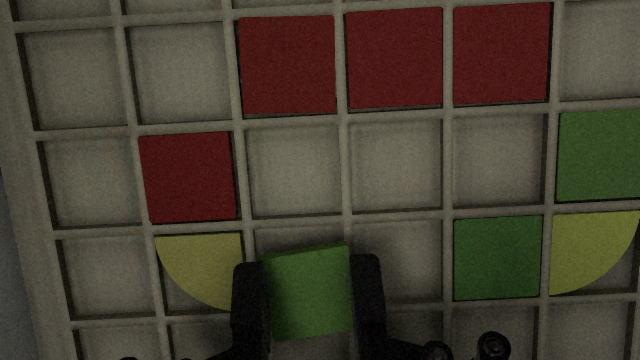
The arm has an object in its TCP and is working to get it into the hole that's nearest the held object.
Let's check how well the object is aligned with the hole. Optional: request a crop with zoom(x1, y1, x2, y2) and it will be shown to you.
zoom(180, 130, 410, 360)
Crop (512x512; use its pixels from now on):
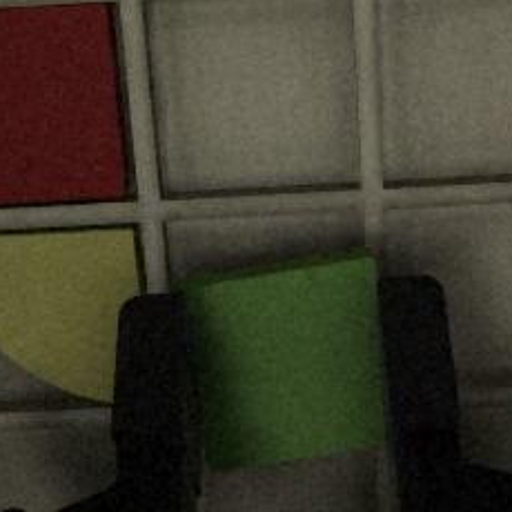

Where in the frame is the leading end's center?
(289, 355)

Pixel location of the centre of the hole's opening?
(269, 309)

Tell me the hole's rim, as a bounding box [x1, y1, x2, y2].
[161, 209, 372, 405]

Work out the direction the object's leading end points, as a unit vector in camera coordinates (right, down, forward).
[-0.01, -0.24, 0.97]

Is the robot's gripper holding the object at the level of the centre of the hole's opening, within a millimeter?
No

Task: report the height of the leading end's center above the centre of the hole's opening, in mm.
7 mm

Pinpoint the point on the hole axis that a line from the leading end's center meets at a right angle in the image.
(267, 333)

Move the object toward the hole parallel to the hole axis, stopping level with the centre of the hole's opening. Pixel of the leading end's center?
(290, 331)

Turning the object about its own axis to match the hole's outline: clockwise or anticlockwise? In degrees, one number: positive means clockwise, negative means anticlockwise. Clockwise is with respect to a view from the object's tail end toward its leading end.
7

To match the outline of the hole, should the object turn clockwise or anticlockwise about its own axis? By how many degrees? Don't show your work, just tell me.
Clockwise, 7 deg

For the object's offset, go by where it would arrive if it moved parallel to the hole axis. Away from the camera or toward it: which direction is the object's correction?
Toward the camera.

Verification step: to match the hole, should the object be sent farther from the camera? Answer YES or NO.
NO

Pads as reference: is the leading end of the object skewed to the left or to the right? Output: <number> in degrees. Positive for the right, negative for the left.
0

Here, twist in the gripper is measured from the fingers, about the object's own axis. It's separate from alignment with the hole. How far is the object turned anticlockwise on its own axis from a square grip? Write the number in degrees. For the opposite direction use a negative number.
6

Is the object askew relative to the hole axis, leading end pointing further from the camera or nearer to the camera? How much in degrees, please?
0 deg

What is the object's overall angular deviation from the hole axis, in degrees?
1 deg
